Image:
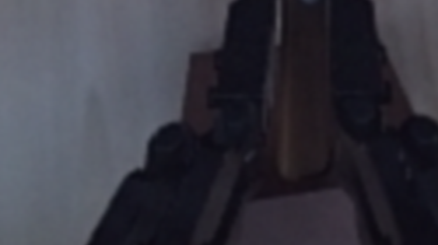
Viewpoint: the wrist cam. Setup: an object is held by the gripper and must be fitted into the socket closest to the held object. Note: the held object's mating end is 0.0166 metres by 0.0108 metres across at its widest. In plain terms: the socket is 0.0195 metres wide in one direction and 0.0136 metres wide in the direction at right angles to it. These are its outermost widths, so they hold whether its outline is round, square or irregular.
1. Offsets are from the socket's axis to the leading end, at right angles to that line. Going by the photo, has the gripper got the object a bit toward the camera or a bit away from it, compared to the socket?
A bit toward the camera, 3 mm.

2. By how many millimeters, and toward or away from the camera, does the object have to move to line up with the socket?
3 mm away from the camera.
